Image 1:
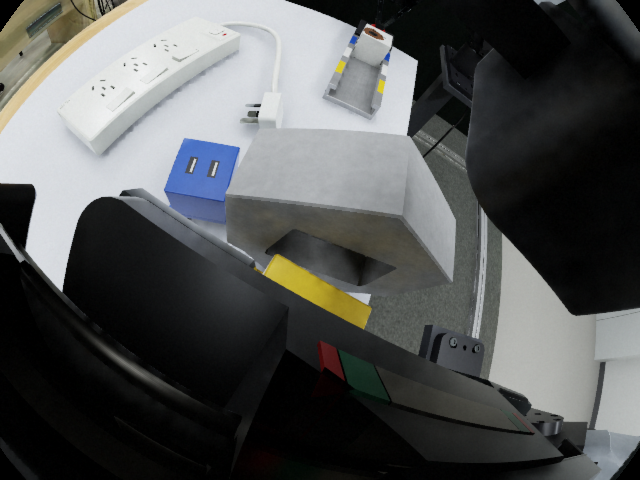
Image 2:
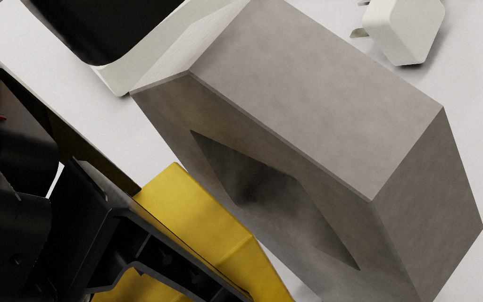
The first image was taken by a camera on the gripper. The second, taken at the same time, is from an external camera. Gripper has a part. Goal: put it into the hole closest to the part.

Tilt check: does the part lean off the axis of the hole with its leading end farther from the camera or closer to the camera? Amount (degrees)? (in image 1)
farther, 5.7°

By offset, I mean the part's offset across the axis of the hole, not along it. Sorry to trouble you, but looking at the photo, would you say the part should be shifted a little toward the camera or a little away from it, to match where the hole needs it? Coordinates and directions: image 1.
toward

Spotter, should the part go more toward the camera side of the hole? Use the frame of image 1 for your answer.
Yes

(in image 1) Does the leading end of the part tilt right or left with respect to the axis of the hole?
right
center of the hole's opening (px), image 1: (328, 262)
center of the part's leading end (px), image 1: (310, 290)
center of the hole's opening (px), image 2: (268, 197)
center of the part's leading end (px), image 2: (239, 236)
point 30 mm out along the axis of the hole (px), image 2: (206, 274)
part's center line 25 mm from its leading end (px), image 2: (175, 290)
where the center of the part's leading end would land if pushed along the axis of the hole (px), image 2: (266, 202)
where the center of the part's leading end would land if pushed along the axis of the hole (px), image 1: (317, 262)
